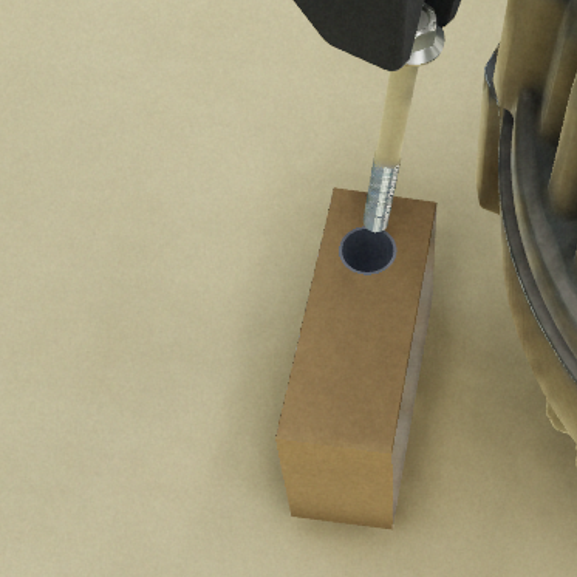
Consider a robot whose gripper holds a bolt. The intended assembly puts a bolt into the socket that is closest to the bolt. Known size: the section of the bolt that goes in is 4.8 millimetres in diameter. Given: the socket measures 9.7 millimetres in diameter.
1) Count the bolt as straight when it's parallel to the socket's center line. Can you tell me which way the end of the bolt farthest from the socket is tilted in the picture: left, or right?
Right
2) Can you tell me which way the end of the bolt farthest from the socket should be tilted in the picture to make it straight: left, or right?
Left
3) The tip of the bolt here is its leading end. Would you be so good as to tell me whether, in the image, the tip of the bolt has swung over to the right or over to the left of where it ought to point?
It has swung 6° over to the left.
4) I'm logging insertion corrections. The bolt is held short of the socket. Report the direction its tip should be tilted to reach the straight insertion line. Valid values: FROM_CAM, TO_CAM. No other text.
TO_CAM
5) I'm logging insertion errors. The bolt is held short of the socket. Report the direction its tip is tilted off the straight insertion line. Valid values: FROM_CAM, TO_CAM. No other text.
FROM_CAM
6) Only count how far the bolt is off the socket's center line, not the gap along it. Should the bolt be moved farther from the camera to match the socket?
No
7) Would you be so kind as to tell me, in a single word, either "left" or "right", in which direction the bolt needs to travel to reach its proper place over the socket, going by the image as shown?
left
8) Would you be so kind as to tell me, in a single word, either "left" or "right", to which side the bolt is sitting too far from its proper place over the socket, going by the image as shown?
right
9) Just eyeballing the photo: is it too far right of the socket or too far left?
It's too far right.
